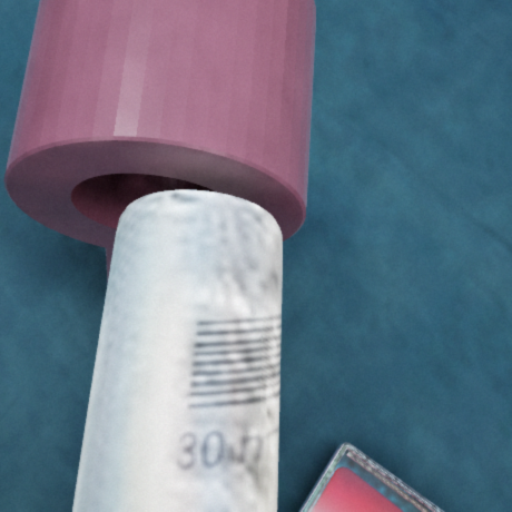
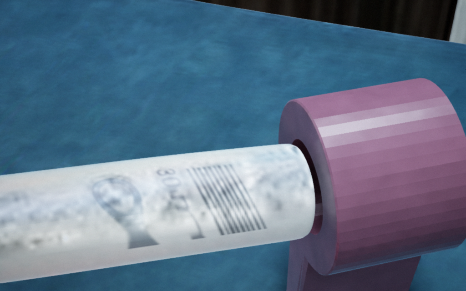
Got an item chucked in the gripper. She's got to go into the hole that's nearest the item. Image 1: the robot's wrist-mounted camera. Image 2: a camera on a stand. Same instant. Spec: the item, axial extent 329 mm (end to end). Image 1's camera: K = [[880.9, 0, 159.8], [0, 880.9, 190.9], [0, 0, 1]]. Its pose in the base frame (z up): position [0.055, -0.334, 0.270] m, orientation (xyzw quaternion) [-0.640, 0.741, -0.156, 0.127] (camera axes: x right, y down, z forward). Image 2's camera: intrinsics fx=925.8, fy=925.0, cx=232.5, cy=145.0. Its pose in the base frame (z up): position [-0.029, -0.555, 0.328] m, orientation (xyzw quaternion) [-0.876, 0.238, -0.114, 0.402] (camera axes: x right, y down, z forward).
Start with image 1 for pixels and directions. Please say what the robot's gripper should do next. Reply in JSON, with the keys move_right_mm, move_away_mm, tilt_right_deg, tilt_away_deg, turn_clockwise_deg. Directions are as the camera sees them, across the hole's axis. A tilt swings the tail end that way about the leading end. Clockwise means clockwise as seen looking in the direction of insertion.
{"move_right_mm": -10.7, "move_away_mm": 10.2, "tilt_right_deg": 0, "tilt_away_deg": 5, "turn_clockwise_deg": 0}
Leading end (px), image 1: [200, 225]
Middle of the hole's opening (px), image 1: [153, 208]
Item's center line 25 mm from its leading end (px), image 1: [190, 335]
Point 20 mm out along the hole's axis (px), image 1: [143, 291]
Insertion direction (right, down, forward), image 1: [0.11, -0.91, 0.39]
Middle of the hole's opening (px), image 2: [305, 187]
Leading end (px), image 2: [299, 190]
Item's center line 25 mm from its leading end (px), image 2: [234, 198]
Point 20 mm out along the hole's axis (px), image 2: [255, 197]
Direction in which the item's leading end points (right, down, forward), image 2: [0.96, -0.10, 0.28]
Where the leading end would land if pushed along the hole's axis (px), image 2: [316, 187]
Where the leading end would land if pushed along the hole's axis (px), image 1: [203, 196]
